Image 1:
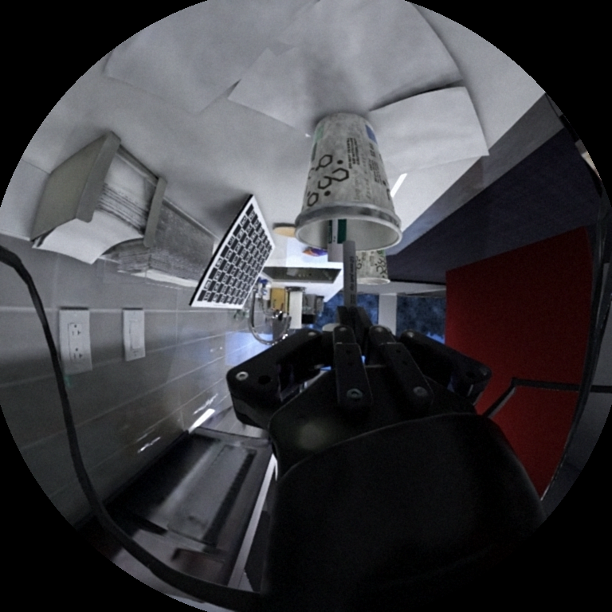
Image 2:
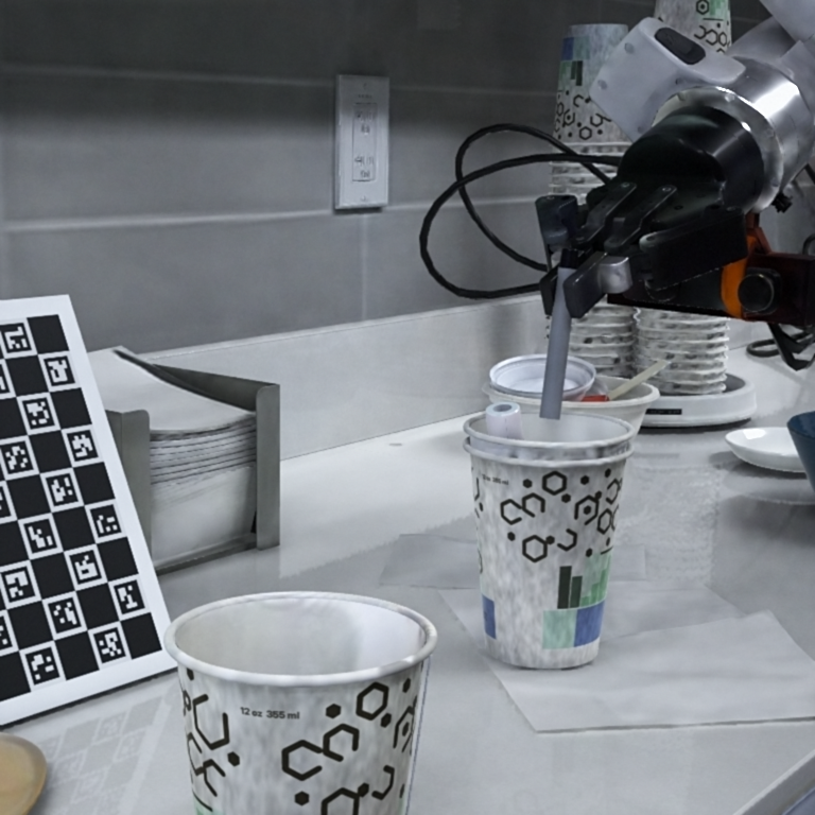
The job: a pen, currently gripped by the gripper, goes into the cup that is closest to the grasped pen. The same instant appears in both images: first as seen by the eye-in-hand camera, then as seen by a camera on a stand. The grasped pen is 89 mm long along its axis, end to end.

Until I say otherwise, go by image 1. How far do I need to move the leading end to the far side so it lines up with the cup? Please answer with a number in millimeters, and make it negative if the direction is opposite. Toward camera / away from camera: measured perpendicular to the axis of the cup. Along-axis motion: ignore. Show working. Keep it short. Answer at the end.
Image 1: leading end at (348, 243), cup at (348, 238)
Image 2: leading end at (549, 418), cup at (548, 426)
Let g be the gap along the axis, d the offset away from image 1's camera, and s the offset to the right in image 1
s ≈ 0.6 mm
In image 1 it looks 4.1 mm out along the axis: 0.95 g + 0.33 d = 4.1
In image 2 it looks 4.1 mm out along the axis: 0.98 g - 0.18 d - 0.07 s = 4.1
Solving: g = 4.3 mm, d = 0.2 mm
=> -0.2
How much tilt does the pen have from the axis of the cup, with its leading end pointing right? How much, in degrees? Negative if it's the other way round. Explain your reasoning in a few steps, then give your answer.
Leading end at (348, 243)
50 mm back along its center line: (350, 302)
If it were straight, that would be at (348, 303)
The difference has a component of 1.8 px right
At about 1.27 px/mm, that's 1.8 / 1.27 = 1.4 mm
Its back end leans asin(1.4 / 50) = 2° that way, so its leading end points left
=> -2
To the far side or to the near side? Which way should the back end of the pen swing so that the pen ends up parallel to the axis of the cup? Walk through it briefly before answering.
If it were straight, the pen would be seen about 72° from end-on
It's seen about 64° from end-on
Its back end leans 72 - 64 = 8° to the near side, so its leading end points to the far side
=> Far side
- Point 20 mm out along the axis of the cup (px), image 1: (348, 261)
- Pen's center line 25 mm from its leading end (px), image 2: (555, 371)
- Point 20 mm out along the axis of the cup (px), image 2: (549, 388)
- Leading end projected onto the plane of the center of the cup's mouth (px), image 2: (549, 426)
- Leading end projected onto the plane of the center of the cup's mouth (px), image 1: (348, 238)
